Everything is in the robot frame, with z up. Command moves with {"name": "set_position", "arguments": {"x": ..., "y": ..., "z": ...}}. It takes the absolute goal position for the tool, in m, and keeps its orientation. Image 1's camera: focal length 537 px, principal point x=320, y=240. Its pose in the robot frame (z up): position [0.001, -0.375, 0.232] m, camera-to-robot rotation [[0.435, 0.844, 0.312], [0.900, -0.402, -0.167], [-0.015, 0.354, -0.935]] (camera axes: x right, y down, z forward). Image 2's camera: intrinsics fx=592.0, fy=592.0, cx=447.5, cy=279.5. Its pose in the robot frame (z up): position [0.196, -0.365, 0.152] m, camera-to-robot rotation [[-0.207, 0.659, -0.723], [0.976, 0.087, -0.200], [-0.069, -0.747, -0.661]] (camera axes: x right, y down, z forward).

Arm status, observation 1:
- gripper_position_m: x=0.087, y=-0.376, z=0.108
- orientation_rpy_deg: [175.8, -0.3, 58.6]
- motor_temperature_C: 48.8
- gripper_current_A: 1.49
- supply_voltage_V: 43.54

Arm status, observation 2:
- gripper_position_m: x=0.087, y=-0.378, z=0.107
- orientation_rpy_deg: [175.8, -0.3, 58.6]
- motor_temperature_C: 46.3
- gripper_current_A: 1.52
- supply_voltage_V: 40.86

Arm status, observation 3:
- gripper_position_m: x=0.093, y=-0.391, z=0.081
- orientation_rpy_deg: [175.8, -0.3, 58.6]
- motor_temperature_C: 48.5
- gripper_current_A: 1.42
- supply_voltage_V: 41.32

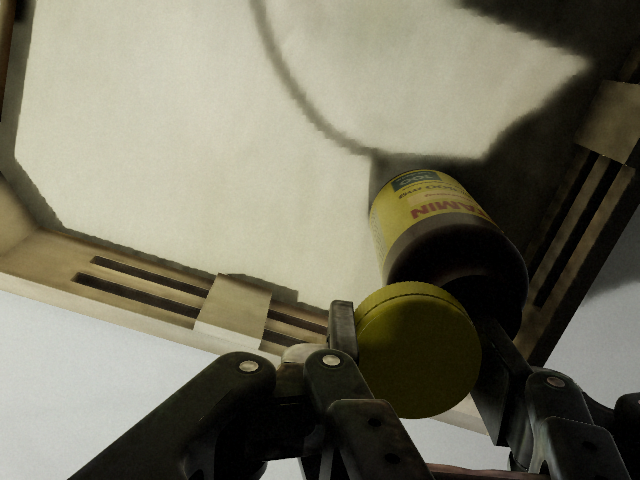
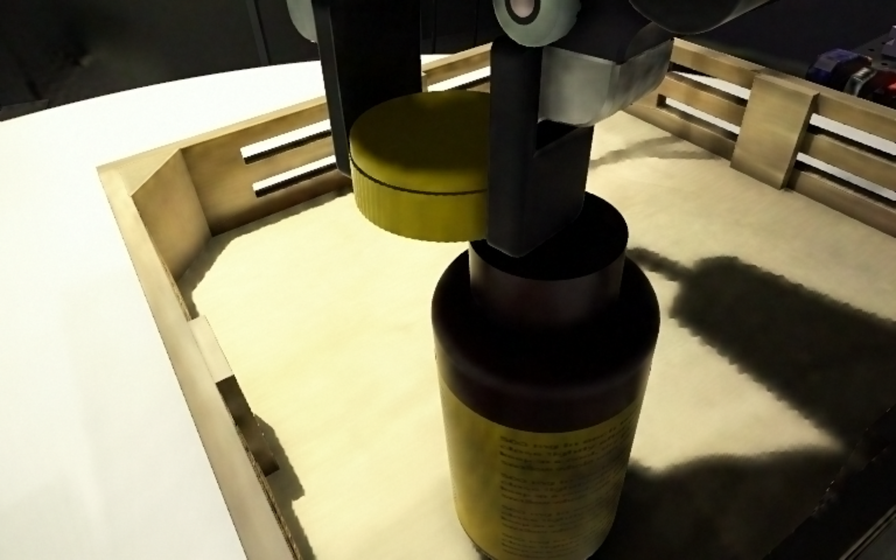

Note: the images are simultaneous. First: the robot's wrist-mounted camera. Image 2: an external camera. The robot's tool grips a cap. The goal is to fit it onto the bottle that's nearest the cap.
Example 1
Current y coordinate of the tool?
-0.391
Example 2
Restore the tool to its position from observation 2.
{"name": "set_position", "arguments": {"x": 0.087, "y": -0.378, "z": 0.107}}
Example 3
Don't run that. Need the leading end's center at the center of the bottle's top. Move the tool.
{"name": "set_position", "arguments": {"x": 0.098, "y": -0.370, "z": 0.076}}
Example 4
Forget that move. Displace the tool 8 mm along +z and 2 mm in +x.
{"name": "set_position", "arguments": {"x": 0.095, "y": -0.391, "z": 0.089}}
